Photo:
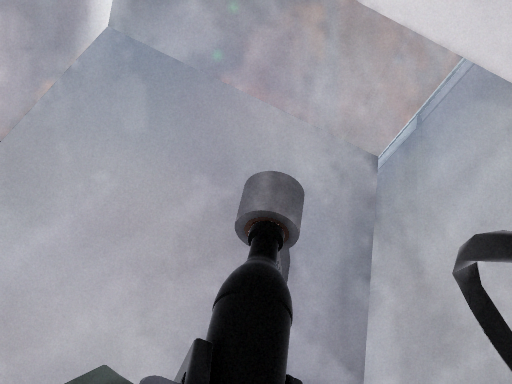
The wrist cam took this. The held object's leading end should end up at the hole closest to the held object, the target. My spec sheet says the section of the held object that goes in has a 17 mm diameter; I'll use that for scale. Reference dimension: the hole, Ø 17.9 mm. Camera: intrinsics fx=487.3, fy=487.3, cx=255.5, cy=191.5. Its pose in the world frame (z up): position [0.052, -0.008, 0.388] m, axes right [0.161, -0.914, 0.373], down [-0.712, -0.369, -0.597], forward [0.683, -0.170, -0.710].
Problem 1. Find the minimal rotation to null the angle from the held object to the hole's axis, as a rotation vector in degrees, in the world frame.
[0, -9, 2]

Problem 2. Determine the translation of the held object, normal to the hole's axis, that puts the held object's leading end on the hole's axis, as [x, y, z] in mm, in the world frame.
[0.0, -1.0, -4.4]

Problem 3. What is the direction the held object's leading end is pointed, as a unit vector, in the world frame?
[0.99, -0.04, -0.16]

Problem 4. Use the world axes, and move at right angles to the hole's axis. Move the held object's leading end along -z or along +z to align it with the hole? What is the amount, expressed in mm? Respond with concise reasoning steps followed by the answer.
Move right ≈ -0.3 mm, along [0.00, -0.96, 0.28]
Move farther from the camera ≈ 4.5 mm, along [0.00, -0.28, -0.96]
z: -0.3 × 0.28 + 4.5 × -0.96 = -4.4 mm
Answer: 4.4 mm -z

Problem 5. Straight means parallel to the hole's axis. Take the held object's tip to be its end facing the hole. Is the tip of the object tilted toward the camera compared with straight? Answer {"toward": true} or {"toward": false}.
{"toward": false}

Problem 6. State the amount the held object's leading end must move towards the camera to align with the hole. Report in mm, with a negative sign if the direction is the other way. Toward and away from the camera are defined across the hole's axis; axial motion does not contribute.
-4.5

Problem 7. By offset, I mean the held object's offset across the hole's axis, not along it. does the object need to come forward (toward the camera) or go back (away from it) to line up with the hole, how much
back, 4.5 mm

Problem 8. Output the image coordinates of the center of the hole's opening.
[266, 232]

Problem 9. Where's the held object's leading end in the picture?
[266, 233]

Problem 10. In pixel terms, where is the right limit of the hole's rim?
[284, 235]

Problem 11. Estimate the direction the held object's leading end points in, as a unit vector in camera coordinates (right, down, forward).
[0.14, -0.59, 0.80]

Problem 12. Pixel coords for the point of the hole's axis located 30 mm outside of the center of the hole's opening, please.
[256, 283]

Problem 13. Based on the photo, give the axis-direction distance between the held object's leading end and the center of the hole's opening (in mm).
4.2

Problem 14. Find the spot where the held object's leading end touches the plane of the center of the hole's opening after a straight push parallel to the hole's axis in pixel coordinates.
[268, 226]

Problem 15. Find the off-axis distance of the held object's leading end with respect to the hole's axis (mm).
4.5
